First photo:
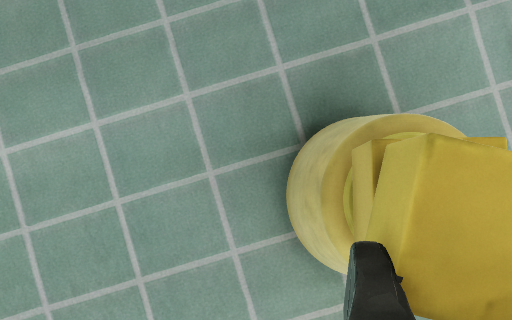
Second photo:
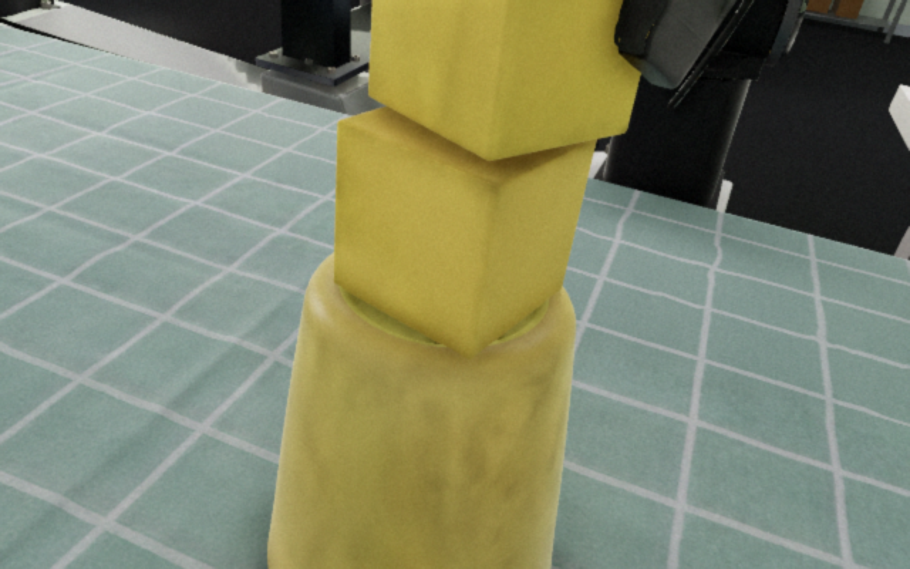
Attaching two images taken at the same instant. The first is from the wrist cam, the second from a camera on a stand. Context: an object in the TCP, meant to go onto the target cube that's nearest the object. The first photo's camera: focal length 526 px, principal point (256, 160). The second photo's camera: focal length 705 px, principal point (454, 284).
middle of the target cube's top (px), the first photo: (441, 204)
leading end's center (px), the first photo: (438, 225)
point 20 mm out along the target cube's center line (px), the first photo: (471, 206)
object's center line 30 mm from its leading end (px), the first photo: (490, 238)
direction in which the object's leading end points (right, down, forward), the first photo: [0.01, 0.04, 1.00]
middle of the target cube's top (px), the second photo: (471, 127)
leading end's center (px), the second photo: (496, 115)
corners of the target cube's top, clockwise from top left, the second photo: (333, 118), (452, 84), (600, 136), (498, 187)
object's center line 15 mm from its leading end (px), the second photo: (508, 31)
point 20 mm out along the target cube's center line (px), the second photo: (486, 12)
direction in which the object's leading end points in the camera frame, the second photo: [-0.11, 0.85, 0.52]
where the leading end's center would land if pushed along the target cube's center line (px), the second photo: (494, 123)
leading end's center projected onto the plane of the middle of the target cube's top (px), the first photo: (436, 224)

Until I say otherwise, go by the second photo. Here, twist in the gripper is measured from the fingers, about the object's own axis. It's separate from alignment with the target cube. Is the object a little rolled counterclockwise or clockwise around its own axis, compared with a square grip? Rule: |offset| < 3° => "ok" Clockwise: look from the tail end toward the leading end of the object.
clockwise

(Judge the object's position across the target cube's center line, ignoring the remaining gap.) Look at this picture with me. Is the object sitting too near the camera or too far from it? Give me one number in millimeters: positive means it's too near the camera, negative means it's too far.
-3.7 mm

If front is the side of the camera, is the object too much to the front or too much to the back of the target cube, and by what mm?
Too much to the back, 3.7 mm.

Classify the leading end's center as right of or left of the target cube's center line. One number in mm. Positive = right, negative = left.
4.1

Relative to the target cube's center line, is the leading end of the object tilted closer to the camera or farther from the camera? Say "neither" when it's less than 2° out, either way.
neither

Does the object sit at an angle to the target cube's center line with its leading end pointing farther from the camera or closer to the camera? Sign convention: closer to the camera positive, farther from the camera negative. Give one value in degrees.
2

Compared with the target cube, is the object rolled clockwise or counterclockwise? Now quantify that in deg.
clockwise, 14°

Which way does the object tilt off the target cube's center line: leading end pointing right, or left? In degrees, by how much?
0°

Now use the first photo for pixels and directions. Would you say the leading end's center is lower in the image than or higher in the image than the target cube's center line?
lower

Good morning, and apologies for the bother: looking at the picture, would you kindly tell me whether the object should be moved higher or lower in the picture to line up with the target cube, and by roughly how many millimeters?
Higher, by 5.5 mm
